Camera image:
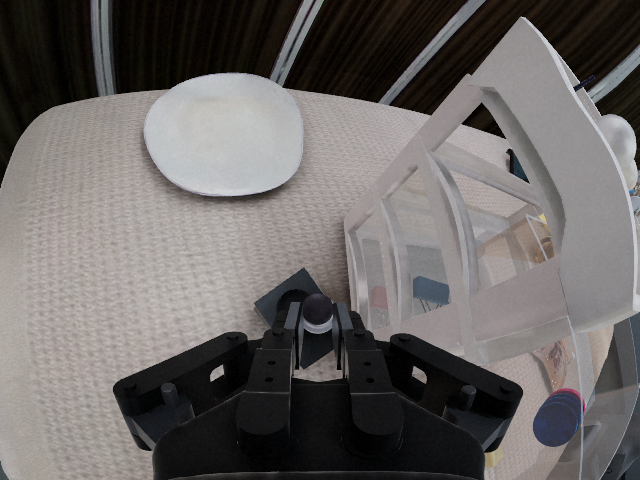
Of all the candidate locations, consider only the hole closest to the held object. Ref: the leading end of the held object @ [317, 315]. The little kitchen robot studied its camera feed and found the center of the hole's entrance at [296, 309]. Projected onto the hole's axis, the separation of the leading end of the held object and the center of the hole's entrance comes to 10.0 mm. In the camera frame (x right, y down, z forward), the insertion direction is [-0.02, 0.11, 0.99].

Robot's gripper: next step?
Swing the held object's rear end 20° toward the bottom of the picture, pivoting on its leading end. Shift the held object 13.7 mm to the left and 2.0 mm toward the top of the picture. Then guide it straight in.
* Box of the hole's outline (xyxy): [276, 289, 316, 329]
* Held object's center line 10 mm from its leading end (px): [318, 311]
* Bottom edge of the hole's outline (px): [296, 329]
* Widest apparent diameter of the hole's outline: 41 px
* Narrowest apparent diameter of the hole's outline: 39 px
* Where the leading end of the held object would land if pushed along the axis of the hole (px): [317, 312]
